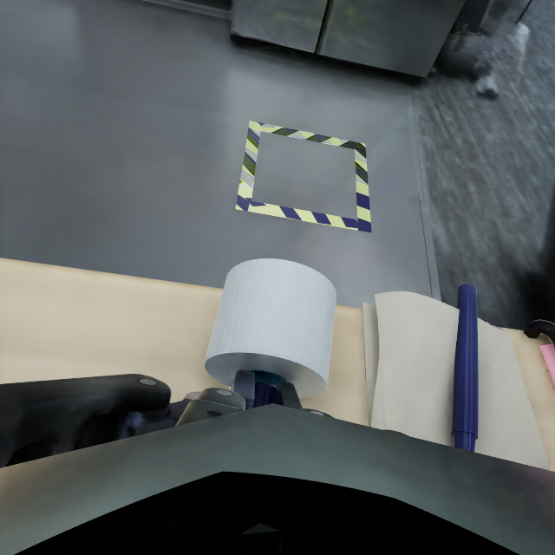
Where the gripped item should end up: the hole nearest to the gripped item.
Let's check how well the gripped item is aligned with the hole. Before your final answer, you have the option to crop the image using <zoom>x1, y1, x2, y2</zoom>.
<zoom>210, 320, 310, 420</zoom>
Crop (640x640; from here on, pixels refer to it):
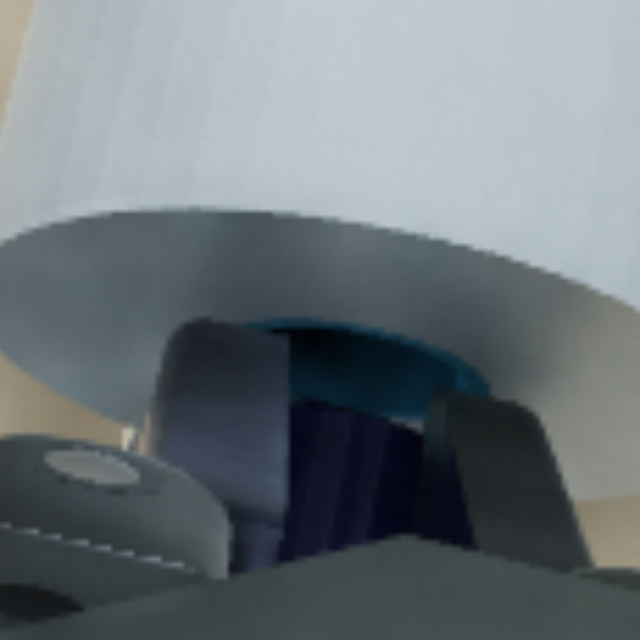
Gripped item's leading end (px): (341, 437)
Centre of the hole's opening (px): (353, 371)
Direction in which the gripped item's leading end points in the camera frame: [0.16, -0.85, 0.50]
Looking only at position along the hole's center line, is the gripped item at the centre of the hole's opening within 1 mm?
No
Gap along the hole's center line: 2.8 mm
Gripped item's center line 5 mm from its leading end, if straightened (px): (325, 525)
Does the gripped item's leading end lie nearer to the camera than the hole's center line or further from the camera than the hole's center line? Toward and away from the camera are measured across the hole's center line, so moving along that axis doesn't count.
Further
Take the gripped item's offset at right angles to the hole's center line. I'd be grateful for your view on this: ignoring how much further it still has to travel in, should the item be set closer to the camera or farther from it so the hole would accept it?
closer
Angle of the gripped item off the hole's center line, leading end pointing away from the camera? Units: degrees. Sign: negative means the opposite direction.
-2
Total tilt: 2°
